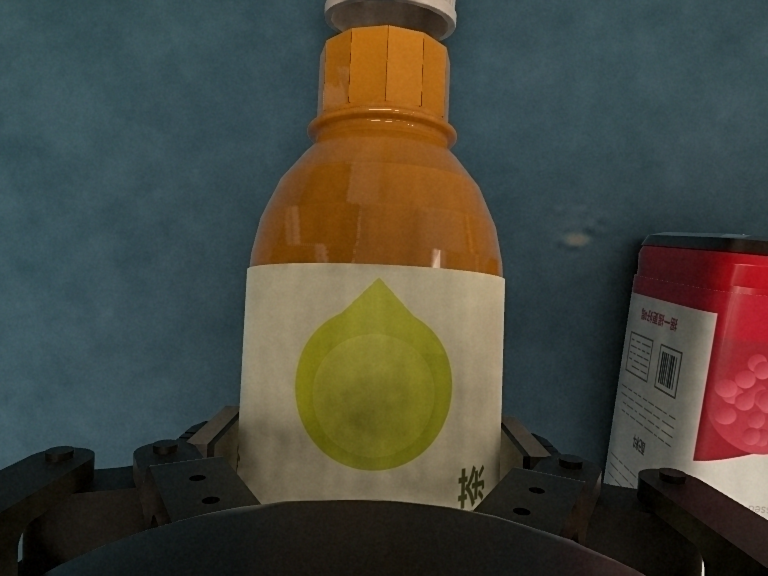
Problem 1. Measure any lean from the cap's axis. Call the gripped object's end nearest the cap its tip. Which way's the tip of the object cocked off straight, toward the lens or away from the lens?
Away
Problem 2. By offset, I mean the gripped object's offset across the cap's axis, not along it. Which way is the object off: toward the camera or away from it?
Toward the camera, 24.9 mm.
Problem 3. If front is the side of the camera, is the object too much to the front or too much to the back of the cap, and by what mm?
Too much to the front, 24.9 mm.
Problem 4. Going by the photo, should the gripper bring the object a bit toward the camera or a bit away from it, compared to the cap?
A bit away from the camera, 24.9 mm.
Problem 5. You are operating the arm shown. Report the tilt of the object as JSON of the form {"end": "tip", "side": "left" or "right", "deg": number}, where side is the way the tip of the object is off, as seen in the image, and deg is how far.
{"end": "tip", "side": "left", "deg": 2}
